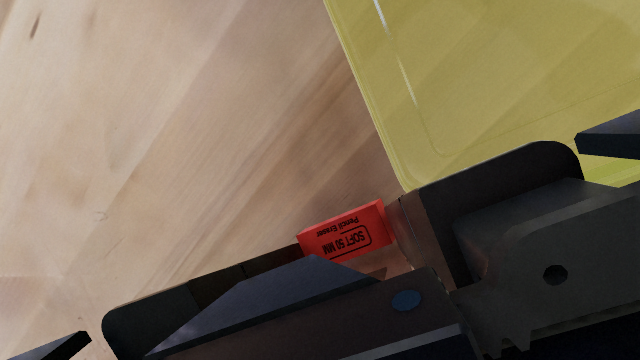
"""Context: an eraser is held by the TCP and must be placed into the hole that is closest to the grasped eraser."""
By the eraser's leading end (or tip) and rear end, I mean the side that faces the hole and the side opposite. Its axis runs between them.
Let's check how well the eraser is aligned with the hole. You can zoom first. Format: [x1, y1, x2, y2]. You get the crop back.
[220, 130, 450, 360]
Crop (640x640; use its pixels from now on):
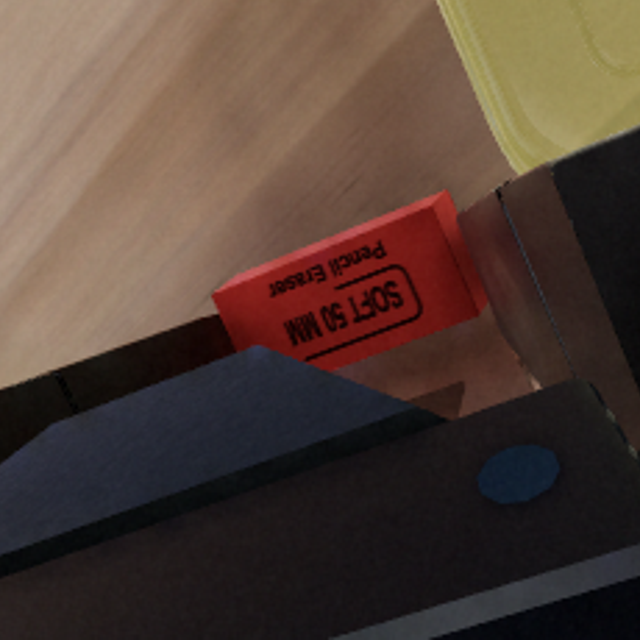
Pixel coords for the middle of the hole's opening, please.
(343, 442)
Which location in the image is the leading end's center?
(375, 346)
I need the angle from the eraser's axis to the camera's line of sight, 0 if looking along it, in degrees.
69°
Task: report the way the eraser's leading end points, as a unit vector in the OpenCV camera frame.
[0.41, 0.91, 0.07]
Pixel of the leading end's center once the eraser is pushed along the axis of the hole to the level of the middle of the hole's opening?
(401, 398)
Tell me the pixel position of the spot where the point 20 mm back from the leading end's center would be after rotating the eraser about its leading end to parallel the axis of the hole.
(329, 250)
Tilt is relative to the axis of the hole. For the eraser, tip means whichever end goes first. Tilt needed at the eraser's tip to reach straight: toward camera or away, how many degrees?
Away, 11°
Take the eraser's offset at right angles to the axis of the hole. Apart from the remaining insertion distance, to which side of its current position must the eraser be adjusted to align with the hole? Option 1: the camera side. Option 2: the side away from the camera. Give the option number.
1
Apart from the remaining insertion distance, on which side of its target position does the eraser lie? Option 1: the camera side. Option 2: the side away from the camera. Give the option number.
2
